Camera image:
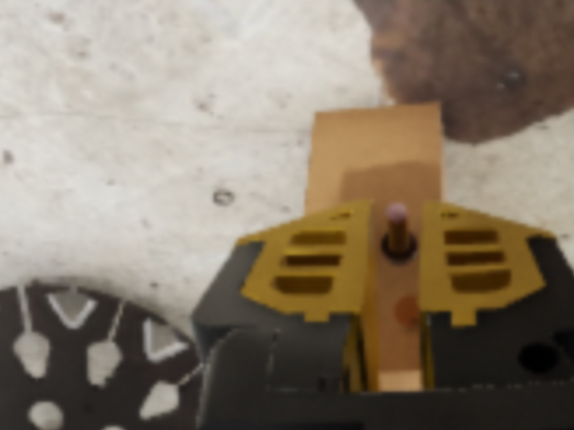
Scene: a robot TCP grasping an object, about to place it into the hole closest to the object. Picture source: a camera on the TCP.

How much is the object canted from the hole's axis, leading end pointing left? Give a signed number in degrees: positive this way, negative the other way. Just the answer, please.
2

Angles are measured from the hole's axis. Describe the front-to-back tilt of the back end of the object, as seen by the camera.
Leaning toward the camera

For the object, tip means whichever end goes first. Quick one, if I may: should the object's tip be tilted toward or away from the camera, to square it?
Toward

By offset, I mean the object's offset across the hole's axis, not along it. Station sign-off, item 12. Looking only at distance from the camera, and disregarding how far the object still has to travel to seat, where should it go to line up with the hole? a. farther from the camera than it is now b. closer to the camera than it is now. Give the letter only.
b

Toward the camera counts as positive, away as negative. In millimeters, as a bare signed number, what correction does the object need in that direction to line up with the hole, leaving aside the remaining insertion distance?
3
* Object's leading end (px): (399, 250)
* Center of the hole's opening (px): (412, 311)
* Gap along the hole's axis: 22 mm
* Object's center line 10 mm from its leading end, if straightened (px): (394, 223)
